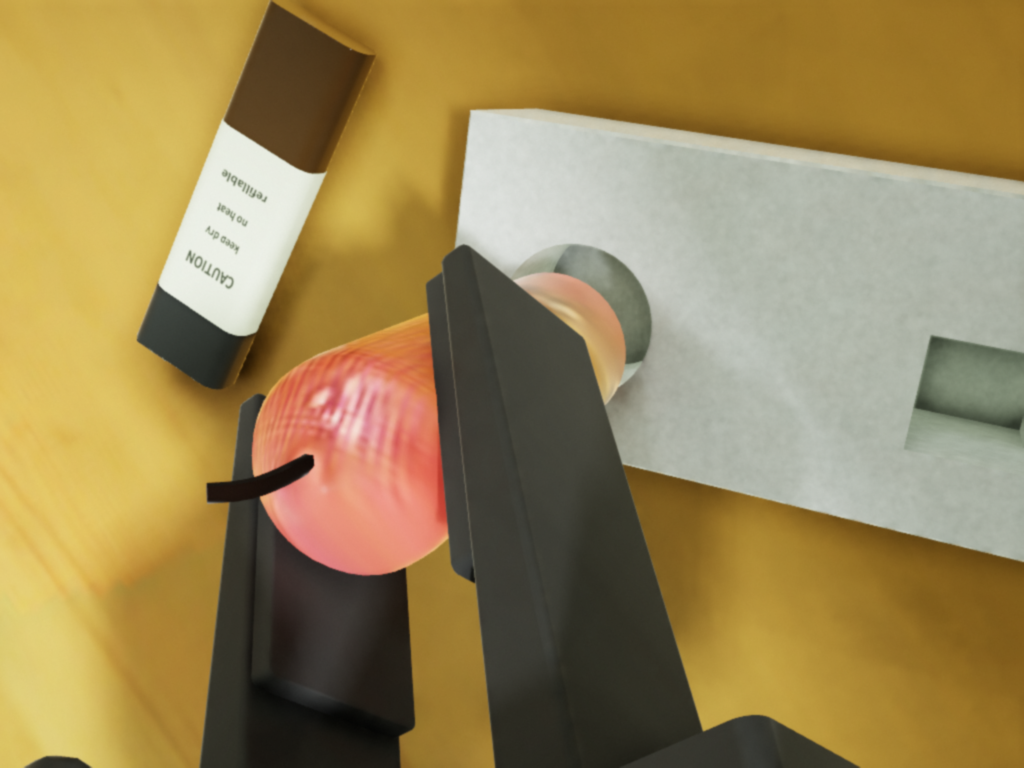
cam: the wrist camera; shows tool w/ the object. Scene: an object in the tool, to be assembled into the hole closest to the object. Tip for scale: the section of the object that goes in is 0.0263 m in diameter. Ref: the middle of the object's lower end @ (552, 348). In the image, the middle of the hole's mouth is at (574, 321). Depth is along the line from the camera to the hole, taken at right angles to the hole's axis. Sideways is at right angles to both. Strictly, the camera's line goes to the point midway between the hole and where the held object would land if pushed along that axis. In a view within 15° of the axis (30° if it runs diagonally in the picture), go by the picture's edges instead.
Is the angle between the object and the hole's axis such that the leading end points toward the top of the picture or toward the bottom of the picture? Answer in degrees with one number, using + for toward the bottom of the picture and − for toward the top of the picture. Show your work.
Leading end at (552, 348)
50 mm back along its center line: (425, 419)
If it were straight, that would be at (429, 426)
The difference has a component of 7.5 px toward the top of the picture
At about 7.8 px/mm, that's 7.5 / 7.8 = 1.0 mm
Its back end leans asin(1.0 / 50) = 1° that way, so its leading end points toward the bottom of the picture
Final answer: 1

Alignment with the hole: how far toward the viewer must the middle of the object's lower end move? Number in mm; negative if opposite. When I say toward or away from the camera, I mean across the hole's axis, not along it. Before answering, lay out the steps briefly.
Leading end at (552, 348), hole at (574, 321)
Gap along the axis ≈ 6.1 mm
Pushed straight in, it lands at (563, 341)
Its miss has a component of 19.9 px away from the viewer
Scale that way ≈ 5.45 px/mm
Offset = 19.9 / 5.45 = 3.7 mm
Final answer: 3.7

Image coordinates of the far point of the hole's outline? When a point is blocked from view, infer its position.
(512, 359)

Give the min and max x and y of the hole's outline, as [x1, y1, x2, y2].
[500, 244, 651, 397]

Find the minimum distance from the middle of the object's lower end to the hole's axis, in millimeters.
4.1
